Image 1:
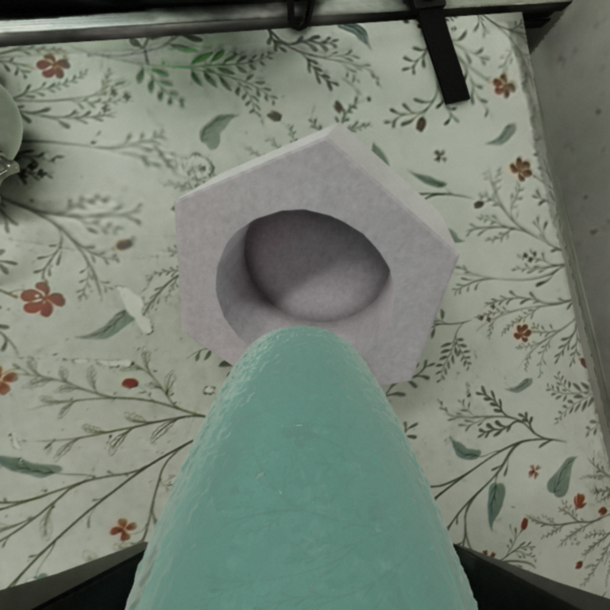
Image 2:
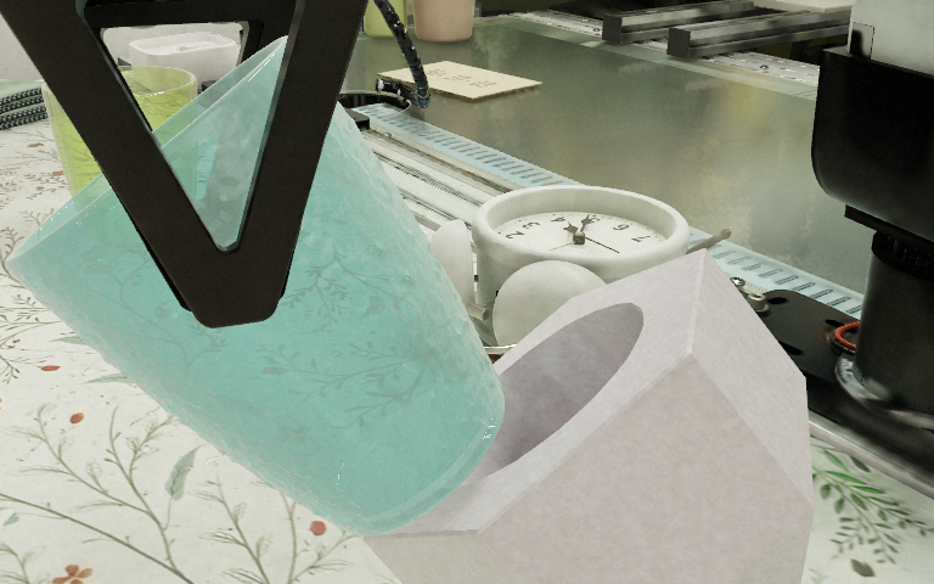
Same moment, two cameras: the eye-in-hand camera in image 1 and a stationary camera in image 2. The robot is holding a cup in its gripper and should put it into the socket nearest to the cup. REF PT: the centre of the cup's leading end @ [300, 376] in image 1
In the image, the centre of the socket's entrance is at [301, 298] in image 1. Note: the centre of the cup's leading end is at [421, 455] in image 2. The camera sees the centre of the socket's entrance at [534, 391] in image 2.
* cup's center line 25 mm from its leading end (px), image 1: [300, 424]
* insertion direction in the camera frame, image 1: [0.17, -0.51, 0.84]
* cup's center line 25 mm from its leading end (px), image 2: [360, 385]
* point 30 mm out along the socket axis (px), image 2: [460, 303]
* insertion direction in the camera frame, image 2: [0.63, 0.76, 0.17]
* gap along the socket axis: 7.6 mm
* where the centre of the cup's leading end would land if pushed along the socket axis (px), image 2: [441, 477]
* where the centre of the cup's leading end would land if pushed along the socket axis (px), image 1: [304, 364]
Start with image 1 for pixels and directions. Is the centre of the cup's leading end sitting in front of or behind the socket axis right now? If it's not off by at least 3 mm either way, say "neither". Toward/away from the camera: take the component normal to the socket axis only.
behind
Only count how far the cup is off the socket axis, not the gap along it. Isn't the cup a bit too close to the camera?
No
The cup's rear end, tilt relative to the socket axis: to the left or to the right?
right
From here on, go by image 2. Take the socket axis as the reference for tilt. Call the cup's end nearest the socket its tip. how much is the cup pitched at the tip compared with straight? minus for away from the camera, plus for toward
-10°
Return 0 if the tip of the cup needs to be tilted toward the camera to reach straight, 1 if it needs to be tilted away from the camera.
0
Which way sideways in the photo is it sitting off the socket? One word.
left
